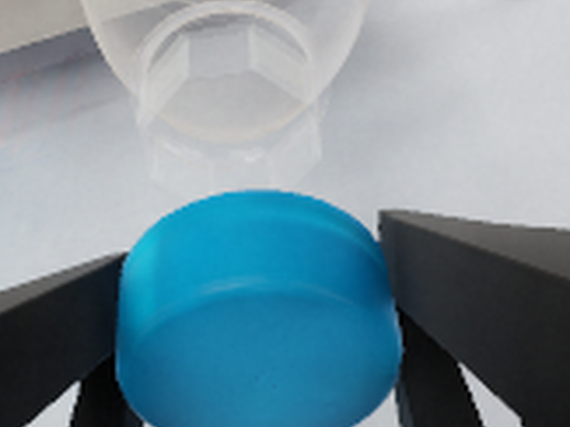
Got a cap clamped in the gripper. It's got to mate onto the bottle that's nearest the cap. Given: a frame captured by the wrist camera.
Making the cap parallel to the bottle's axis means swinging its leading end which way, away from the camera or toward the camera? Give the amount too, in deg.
toward, 0.6 degrees
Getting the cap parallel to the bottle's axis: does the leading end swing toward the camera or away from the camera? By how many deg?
toward, 0.6 degrees
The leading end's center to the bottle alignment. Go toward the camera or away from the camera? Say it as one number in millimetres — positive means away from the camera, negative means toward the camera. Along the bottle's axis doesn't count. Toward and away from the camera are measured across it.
-3
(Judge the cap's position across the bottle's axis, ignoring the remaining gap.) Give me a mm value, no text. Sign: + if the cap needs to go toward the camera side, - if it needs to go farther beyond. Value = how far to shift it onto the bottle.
3
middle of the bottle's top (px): (231, 140)
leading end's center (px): (254, 289)
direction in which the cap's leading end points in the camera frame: [-0.07, -0.71, 0.71]
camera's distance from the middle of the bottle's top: 11.9 cm
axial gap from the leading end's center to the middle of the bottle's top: 26 mm
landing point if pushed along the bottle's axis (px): (246, 155)
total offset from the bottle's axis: 4 mm
